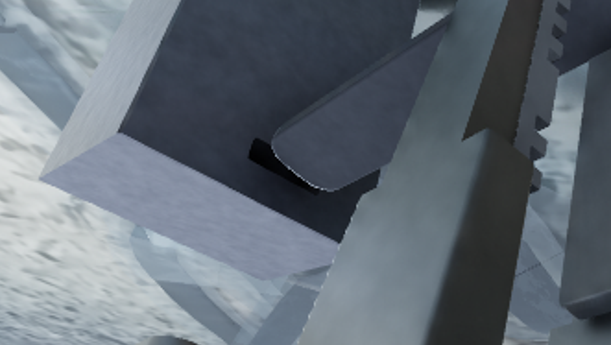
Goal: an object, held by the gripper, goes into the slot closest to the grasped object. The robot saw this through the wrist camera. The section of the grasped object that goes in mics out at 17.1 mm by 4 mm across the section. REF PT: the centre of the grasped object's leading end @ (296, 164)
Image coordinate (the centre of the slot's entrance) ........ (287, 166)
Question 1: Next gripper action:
Swing the object's tail end 5° toward the bottom of the picture and 2° further from the camera, pivoting on its leading end. Twist it 14° anticlockwise, as seen from its tail end. Then guide it straight in.
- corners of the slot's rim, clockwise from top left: (254, 136), (324, 174), (318, 196), (246, 158)
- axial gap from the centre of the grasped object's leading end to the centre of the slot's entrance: 3 mm
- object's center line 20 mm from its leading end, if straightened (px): (359, 140)
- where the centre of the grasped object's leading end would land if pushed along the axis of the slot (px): (287, 168)
